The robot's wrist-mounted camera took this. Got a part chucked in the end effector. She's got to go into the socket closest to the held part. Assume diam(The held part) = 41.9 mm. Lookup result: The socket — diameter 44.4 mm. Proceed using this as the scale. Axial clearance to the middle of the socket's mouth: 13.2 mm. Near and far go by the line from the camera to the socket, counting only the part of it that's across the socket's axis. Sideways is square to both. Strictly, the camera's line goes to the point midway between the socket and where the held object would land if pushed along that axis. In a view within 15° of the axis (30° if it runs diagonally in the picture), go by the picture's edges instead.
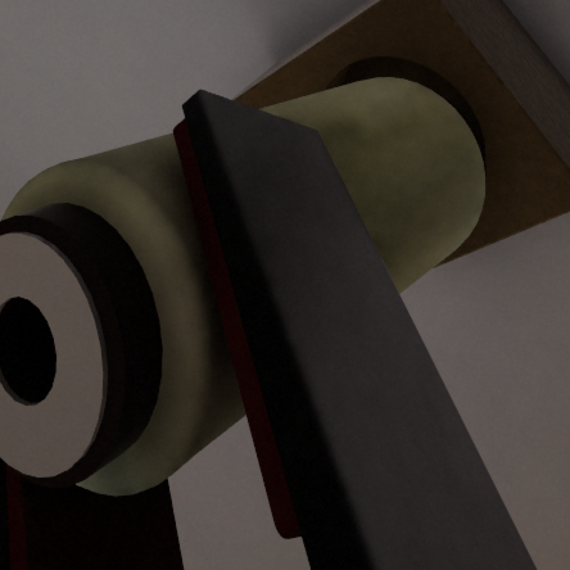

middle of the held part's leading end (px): (403, 162)
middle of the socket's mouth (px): (396, 137)
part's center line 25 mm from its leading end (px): (363, 181)
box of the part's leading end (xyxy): [331, 81, 486, 247]
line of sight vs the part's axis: 23°
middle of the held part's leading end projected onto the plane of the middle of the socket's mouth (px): (417, 139)
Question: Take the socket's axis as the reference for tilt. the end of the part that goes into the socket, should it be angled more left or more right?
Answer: left
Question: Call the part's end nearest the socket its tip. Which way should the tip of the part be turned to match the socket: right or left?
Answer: Left
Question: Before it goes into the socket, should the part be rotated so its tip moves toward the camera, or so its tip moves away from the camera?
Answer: It should be rotated so its tip moves toward the camera.
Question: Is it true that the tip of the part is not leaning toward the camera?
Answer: Yes
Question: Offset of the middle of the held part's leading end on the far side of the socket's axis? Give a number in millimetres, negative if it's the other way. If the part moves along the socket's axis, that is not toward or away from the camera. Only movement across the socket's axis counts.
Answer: -3.1
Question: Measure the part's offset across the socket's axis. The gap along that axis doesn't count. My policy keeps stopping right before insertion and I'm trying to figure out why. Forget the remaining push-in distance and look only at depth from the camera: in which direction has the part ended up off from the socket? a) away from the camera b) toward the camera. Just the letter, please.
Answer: b
